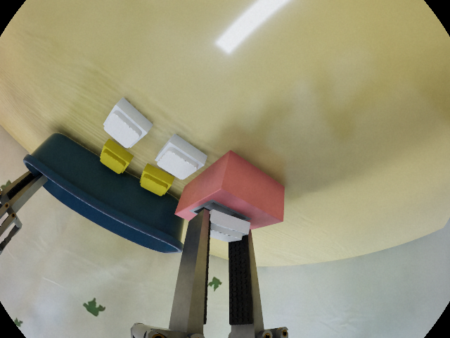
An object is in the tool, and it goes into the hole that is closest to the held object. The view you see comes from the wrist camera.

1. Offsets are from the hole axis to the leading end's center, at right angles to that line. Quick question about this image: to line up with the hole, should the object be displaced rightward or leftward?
It should be displaced leftward.
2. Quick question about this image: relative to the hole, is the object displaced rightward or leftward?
It's displaced rightward.
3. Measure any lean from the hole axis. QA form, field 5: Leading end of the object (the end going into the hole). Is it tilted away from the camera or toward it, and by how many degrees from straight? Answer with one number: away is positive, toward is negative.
-4.3°
